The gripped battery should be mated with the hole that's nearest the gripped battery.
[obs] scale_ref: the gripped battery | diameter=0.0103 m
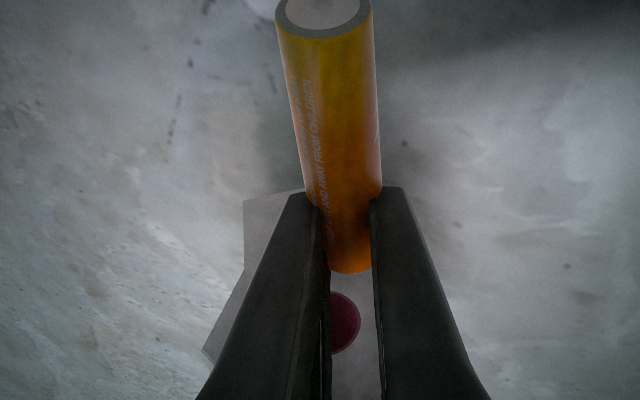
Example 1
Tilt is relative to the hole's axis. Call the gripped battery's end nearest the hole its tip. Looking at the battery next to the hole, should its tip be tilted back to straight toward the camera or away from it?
Its tip should be tilted back toward the camera.
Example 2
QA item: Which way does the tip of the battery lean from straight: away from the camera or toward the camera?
The tip leans 5° away from the camera.
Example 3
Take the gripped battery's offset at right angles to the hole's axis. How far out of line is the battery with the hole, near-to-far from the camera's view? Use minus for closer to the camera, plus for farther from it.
+3 mm
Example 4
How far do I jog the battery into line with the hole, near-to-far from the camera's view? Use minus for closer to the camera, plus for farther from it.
-3 mm
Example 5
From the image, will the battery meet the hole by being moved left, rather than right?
Yes
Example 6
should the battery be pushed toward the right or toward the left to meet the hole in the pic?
toward the left
